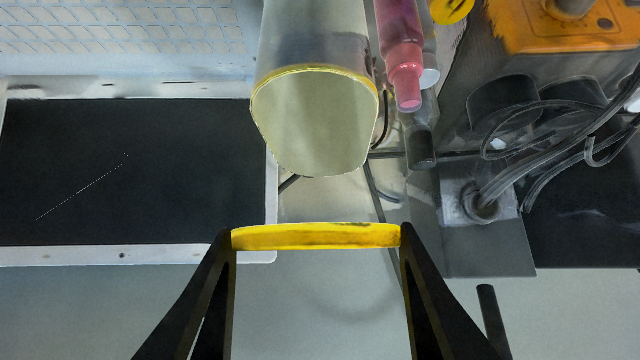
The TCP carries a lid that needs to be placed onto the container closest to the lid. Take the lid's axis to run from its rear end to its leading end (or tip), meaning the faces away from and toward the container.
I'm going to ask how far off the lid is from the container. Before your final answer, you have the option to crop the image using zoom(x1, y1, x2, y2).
zoom(140, 0, 470, 330)
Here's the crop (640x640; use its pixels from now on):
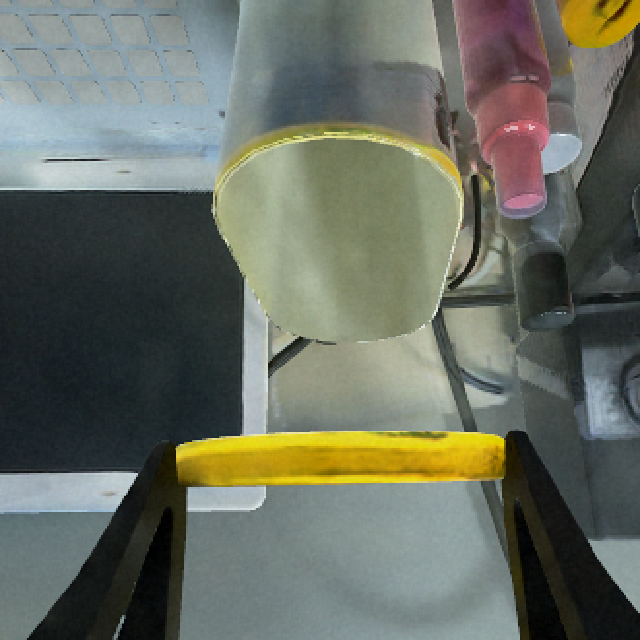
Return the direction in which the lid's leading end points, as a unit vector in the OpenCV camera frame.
[-0.02, -0.97, 0.26]
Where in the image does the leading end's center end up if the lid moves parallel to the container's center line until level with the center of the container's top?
x=347, y=271
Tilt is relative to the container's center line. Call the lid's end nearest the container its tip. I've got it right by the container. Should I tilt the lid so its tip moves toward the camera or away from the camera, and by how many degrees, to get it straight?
Tip away from the camera, 4°
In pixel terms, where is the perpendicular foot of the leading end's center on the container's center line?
x=348, y=452
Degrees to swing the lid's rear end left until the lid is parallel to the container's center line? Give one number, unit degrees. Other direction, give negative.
0
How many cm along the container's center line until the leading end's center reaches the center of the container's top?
7.09 cm
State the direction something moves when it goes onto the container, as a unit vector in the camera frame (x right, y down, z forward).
[-0.01, -0.95, 0.32]
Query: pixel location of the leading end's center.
x=349, y=450
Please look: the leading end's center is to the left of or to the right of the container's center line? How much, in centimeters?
Right, 0.05 cm
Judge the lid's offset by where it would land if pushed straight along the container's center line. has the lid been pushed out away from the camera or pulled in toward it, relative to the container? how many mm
pulled in toward the camera, 4.6 mm
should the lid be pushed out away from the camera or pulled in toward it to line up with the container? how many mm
pushed out away from the camera, 4.6 mm
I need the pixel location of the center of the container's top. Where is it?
x=346, y=277
